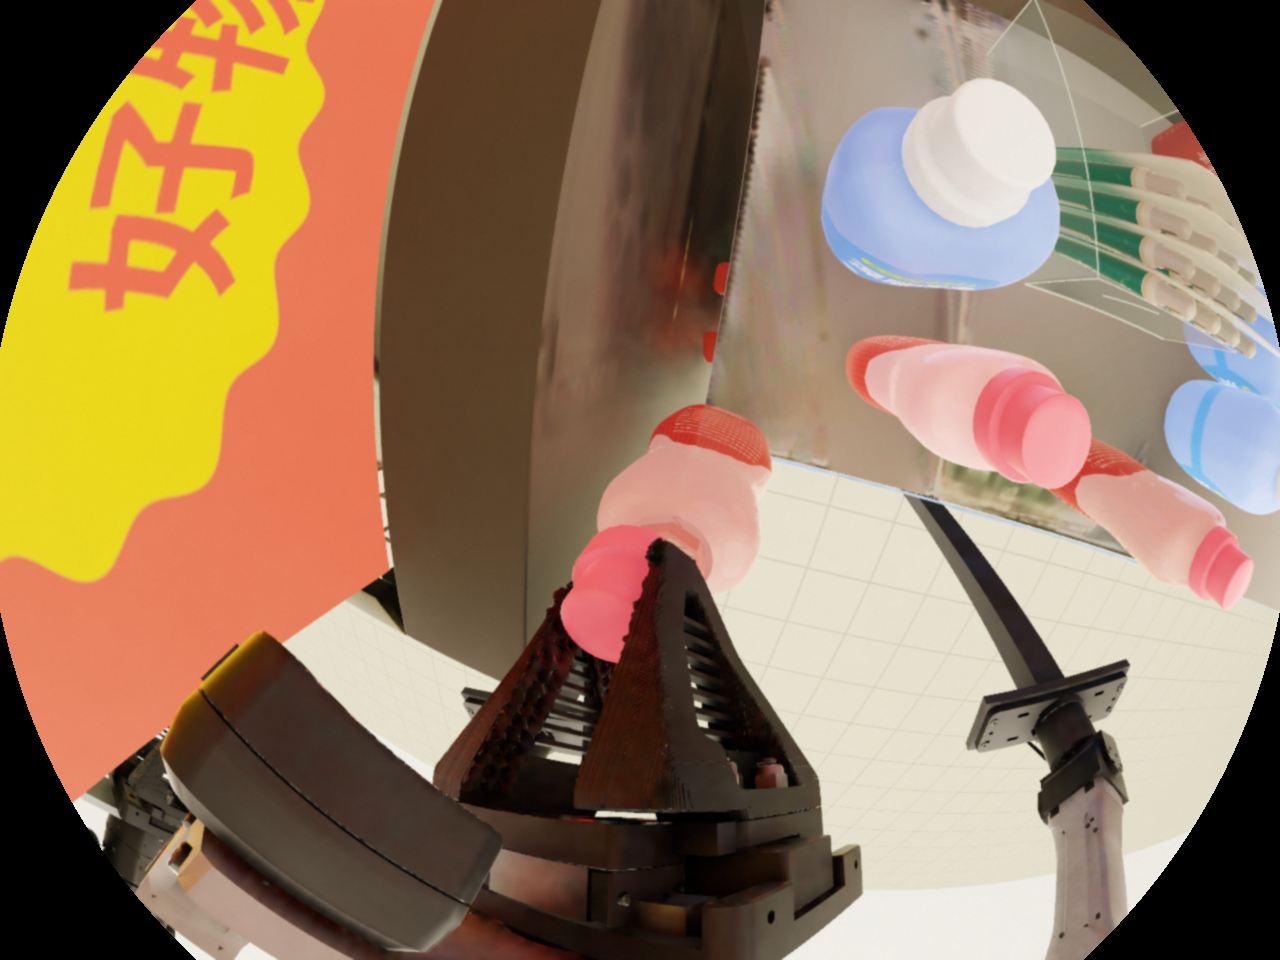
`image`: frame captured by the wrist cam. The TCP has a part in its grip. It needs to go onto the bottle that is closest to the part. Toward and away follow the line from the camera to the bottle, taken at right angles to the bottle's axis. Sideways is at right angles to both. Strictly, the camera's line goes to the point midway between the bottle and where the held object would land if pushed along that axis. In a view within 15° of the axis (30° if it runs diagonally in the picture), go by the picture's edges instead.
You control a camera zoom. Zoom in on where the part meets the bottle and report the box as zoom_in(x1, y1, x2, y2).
zoom_in(550, 430, 810, 690)
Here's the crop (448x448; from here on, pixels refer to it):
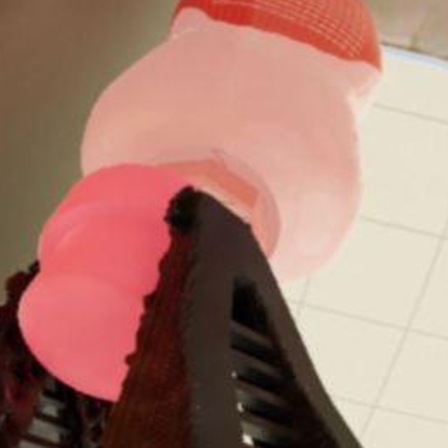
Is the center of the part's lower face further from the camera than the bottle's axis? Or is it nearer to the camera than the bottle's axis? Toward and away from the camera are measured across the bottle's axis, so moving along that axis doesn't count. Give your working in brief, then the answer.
Leading end at x=148, y=249, bottle at x=189, y=239
Gap along the axis ≈ 14.5 mm
Pushed straight on, it lands at x=169, y=212
Its miss has a component of 15.3 px nearer to the camera
Scale that way ≈ 4.12 px/mm
Offset = 15.3 / 4.12 = 3.7 mm
So: nearer
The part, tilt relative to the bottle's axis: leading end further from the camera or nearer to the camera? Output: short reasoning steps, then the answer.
Leading end at x=148, y=249
20 mm back along its center line: x=109, y=317
If it were straight, that would be at x=114, y=310
The difference has a component of 8.3 px further from the camera
At about 4.5 px/mm, that's 8.3 / 4.5 = 1.8 mm
Its rear end leans asin(1.8 / 20) = 5° that way, so its leading end points nearer to the camera
So: nearer
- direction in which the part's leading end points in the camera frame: [0.32, -0.40, 0.86]
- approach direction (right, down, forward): [0.27, -0.33, 0.90]
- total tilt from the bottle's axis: 5°
